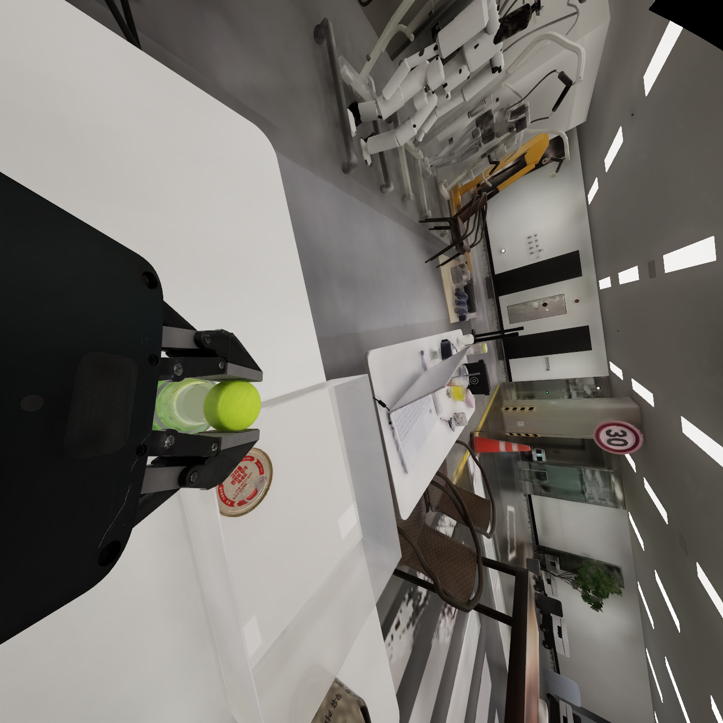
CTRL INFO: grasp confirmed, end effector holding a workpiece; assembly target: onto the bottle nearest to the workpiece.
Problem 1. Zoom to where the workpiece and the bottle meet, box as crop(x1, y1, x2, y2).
crop(130, 330, 270, 470)
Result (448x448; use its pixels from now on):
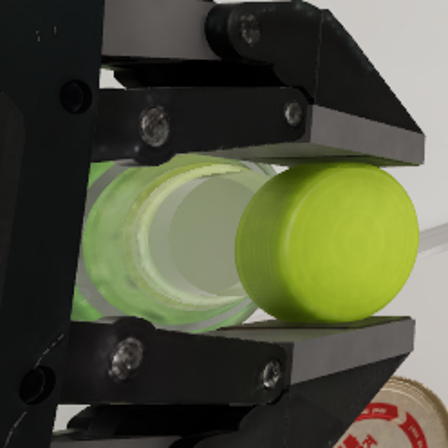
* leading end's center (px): [314, 241]
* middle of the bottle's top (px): [241, 232]
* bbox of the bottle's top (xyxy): [168, 170, 306, 296]
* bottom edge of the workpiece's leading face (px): [311, 322]
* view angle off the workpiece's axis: 34.6°
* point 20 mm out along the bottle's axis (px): [286, 230]
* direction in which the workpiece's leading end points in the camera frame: [-0.89, 0.09, 0.45]
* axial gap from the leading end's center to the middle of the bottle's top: 25 mm
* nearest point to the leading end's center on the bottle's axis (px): [298, 229]
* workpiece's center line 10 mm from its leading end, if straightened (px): [341, 240]
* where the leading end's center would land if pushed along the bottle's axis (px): [257, 243]

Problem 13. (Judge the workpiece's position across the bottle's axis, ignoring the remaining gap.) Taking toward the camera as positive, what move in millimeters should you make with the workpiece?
3 mm

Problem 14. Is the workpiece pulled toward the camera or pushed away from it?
pushed

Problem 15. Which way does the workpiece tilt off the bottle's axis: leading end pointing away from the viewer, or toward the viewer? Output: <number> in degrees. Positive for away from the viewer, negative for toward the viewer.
-9.1

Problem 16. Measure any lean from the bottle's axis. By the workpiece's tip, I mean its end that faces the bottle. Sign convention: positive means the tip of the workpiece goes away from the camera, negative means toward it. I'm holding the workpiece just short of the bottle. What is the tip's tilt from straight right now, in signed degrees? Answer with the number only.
-9.1
